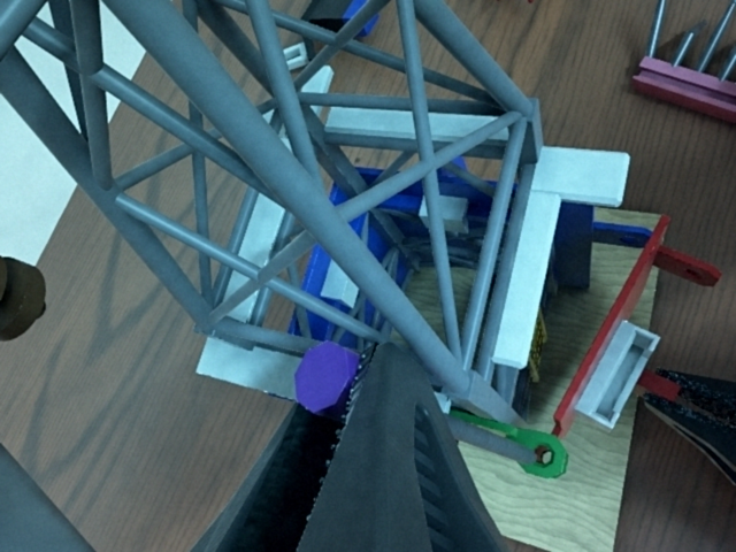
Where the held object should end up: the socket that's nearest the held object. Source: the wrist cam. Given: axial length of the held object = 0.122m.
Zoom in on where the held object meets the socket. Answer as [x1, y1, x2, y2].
[490, 420, 610, 540]
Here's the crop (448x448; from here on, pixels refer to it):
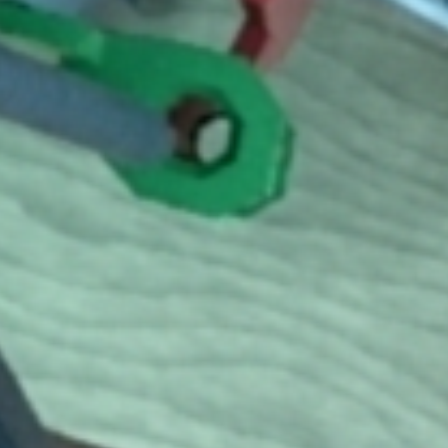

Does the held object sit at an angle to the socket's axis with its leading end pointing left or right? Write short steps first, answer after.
Leading end at (164, 144)
30 mm back along its center line: (35, 94)
If it were straight, that would be at (140, 134)
The difference has a component of 103.8 px left
At about 11.77 px/mm, that's 103.8 / 11.77 = 8.8 mm
Its rear end leans asin(8.8 / 30) = 17° that way, so its leading end points right
So: Right

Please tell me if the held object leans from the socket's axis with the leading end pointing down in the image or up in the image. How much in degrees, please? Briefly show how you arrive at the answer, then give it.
Leading end at (164, 144)
30 mm back along its center line: (35, 94)
If it were straight, that would be at (140, 134)
The difference has a component of 42.1 px up in the image
At about 11.93 px/mm, that's 42.1 / 11.93 = 3.5 mm
Its rear end leans asin(3.5 / 30) = 7° that way, so its leading end points down in the image
So: Down, 7 deg

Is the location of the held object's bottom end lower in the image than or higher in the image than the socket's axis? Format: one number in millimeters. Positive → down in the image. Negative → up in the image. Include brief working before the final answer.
Leading end at (164, 144), socket at (192, 128)
Gap along the axis ≈ 3.9 mm
Pushed straight in, it lands at (167, 145)
Its miss has a component of 17.3 px down in the image
Scale that way ≈ 10.46 px/mm
Offset = 17.3 / 10.46 = 1.7 mm
So: 1.7
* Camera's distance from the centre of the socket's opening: 23.8 cm
